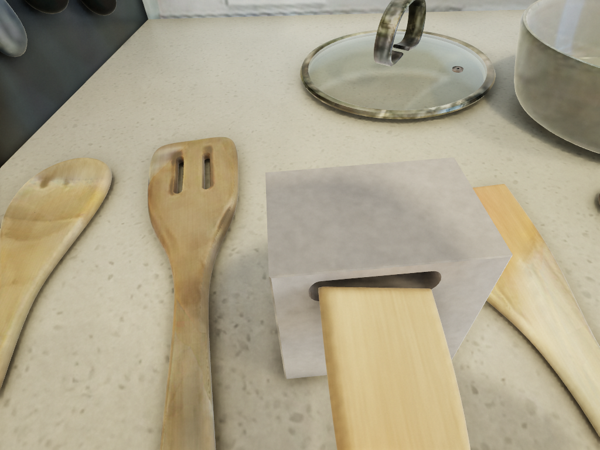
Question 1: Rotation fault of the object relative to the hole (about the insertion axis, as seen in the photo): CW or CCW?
CW
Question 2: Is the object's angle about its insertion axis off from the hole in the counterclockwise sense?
No.
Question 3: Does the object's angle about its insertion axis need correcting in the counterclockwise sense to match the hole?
Yes.
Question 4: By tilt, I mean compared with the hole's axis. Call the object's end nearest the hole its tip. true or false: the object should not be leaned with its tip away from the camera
false
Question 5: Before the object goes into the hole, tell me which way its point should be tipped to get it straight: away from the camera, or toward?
Away
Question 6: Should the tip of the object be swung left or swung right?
It should be swung left.
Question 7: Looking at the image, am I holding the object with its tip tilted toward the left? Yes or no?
No
